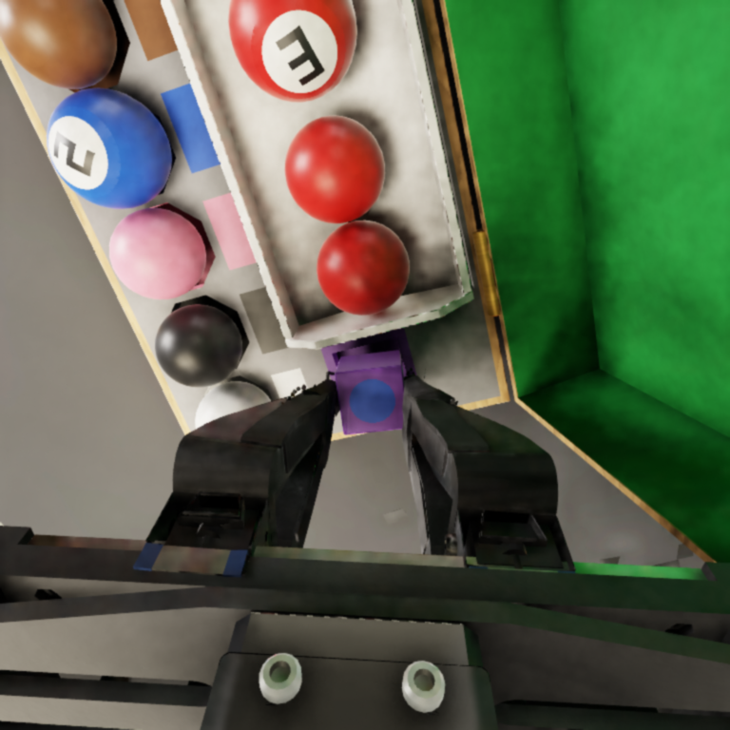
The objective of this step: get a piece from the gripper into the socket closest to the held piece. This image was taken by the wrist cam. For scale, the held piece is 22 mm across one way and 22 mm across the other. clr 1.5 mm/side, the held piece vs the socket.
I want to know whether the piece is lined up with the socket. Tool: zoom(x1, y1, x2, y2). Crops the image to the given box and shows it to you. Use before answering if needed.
zoom(290, 290, 440, 440)
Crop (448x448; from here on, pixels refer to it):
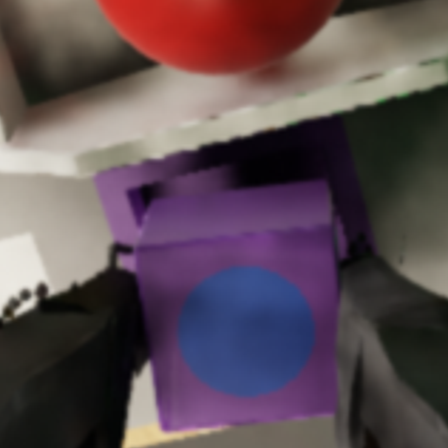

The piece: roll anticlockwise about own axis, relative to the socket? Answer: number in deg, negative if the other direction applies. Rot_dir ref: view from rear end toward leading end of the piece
-7

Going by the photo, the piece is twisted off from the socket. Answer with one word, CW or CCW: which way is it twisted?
CW

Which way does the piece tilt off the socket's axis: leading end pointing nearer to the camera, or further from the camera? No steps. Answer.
further
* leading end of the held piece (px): [249, 274]
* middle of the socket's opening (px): [247, 255]
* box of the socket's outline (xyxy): [124, 142, 367, 360]
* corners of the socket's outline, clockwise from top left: [124, 189], [322, 142], [367, 319], [178, 360]
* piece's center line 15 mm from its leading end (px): [247, 312]
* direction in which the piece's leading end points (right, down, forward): [0.03, -0.25, 0.97]
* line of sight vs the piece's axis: 17 degrees
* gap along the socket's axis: 5.7 mm
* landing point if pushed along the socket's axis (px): [250, 255]
